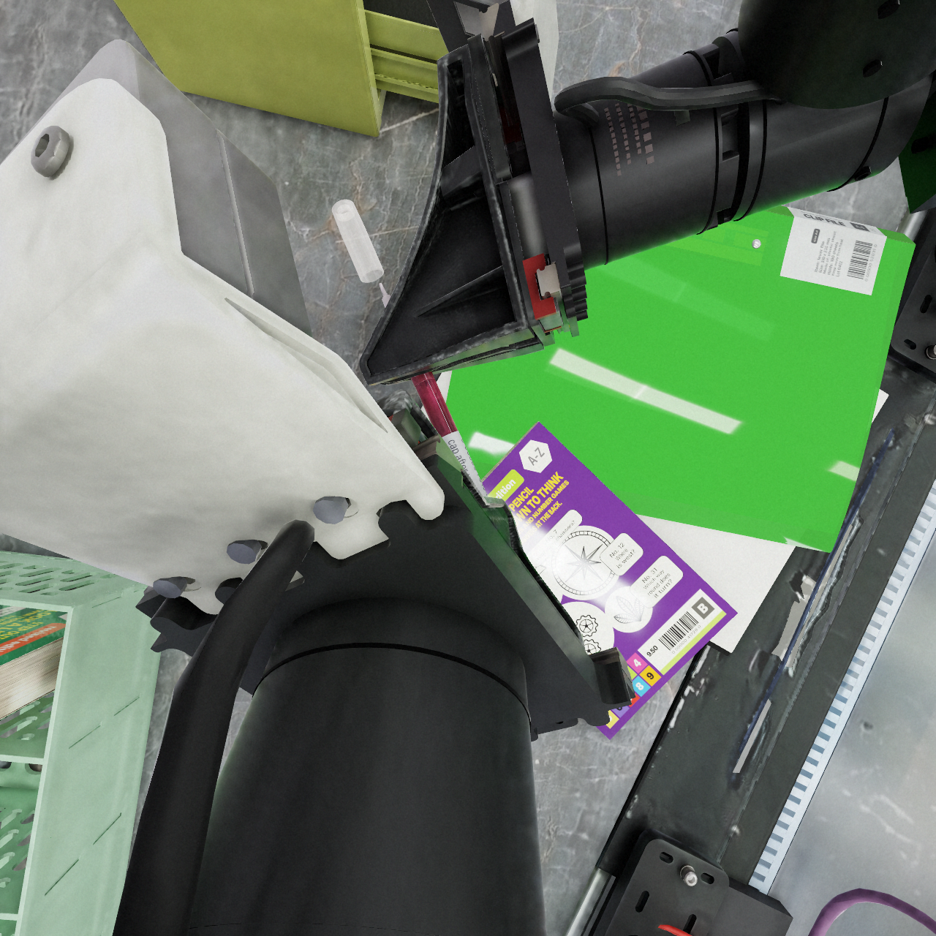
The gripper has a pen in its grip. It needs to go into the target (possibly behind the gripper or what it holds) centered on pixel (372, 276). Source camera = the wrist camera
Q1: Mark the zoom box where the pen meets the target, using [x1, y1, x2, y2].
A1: [330, 240, 430, 340]
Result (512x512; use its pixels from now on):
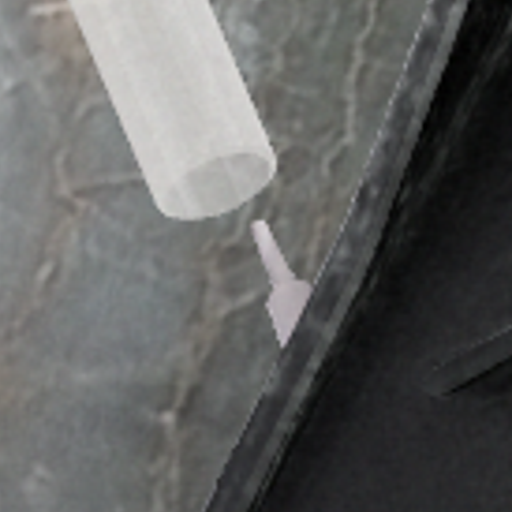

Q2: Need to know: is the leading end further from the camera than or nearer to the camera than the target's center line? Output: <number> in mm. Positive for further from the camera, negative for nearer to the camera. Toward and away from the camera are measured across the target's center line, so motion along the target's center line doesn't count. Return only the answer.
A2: 1.0

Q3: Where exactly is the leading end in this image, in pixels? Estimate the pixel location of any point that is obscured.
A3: (257, 224)

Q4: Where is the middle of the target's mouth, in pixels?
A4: (218, 185)

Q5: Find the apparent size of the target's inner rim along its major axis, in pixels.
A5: 112 px

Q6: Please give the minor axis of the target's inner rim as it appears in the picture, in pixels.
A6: 53 px

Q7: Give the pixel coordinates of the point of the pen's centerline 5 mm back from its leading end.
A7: (280, 275)

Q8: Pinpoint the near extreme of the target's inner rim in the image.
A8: (206, 160)

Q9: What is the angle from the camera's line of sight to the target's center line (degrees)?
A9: 65°

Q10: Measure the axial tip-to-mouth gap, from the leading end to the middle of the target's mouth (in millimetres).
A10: 4.1 mm

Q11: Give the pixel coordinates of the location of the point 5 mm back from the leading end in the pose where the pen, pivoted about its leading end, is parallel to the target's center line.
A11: (279, 275)

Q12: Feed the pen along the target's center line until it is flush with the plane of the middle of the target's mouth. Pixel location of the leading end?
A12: (239, 182)
